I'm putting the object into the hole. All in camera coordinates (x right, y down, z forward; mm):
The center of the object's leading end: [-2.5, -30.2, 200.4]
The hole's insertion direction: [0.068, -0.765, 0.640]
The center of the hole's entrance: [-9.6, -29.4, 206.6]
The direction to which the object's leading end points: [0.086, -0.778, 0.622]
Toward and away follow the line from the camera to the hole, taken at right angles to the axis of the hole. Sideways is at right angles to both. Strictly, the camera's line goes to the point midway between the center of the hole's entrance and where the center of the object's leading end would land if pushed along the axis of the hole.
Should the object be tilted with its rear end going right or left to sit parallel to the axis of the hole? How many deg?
1 degree right
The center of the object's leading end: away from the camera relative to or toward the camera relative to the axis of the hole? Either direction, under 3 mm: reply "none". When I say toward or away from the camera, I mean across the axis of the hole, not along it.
Toward
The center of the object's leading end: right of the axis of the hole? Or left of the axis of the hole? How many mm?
7 mm right
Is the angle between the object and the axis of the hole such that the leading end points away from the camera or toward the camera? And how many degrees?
1 degree toward
